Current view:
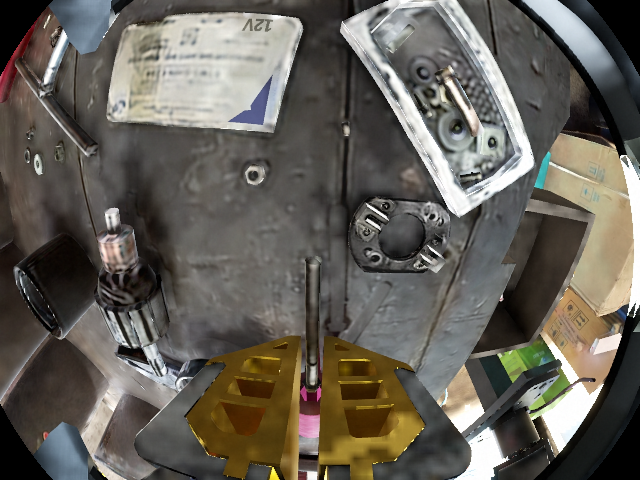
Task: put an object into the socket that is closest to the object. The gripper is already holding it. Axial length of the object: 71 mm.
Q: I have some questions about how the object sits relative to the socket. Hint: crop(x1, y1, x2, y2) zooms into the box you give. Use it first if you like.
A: crop(260, 320, 360, 420)
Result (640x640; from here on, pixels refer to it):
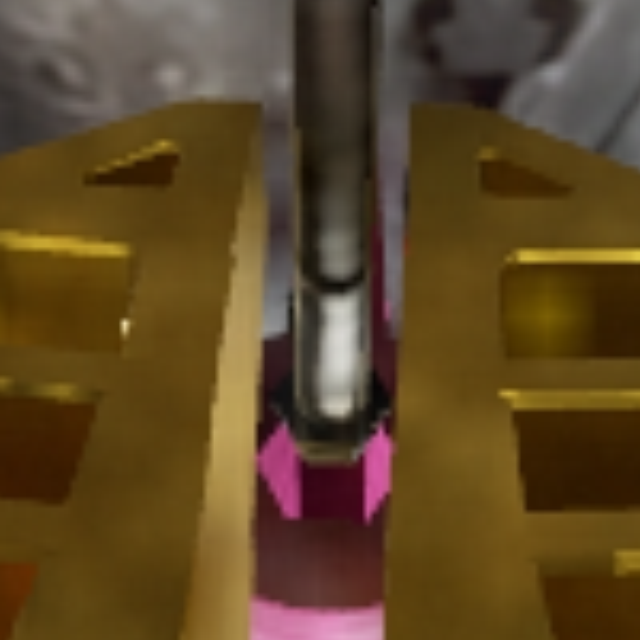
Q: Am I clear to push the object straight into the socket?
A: Yes. It's lined up and straight, so slide it straight in.
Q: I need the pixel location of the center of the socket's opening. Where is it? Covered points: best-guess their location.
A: (329, 462)
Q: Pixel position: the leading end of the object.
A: (331, 427)
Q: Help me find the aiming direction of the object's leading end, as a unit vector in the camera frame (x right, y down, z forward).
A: [-0.03, 0.89, 0.45]
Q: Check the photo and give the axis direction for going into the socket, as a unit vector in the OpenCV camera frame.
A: [-0.03, 0.90, 0.44]
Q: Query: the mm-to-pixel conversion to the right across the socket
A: 13.4
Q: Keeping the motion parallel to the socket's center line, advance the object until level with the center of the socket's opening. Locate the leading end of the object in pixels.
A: (330, 459)
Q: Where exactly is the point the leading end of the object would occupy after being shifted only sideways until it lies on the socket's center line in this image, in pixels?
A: (330, 431)
